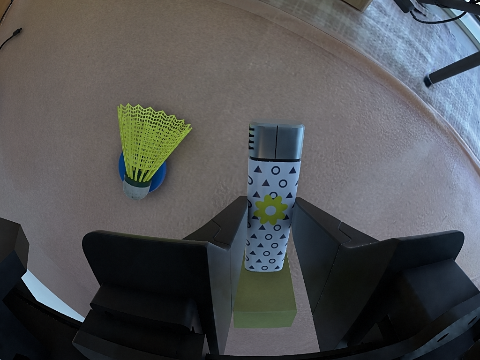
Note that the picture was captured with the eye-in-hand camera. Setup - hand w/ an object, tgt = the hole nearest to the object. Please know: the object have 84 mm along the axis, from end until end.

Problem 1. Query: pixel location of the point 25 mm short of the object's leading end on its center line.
[267, 234]

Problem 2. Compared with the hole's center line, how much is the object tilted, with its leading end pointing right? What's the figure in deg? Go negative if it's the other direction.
0

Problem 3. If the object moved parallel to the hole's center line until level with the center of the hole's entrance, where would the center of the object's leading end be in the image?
[261, 282]

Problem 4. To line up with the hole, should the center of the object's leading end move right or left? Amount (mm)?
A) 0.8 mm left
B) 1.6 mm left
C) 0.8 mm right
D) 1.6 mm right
B

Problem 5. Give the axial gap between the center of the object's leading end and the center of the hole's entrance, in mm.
17.5

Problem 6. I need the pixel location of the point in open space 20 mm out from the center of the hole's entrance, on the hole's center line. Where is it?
[263, 244]

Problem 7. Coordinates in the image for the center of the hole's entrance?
[261, 264]

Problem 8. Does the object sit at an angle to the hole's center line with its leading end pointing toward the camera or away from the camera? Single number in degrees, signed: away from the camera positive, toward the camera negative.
0

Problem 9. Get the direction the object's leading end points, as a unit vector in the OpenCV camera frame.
[-0.01, 0.89, 0.46]

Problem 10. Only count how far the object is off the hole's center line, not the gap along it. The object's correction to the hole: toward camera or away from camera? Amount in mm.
Away from camera, 15.4 mm.

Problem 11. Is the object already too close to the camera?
Yes

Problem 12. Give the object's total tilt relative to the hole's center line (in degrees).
0
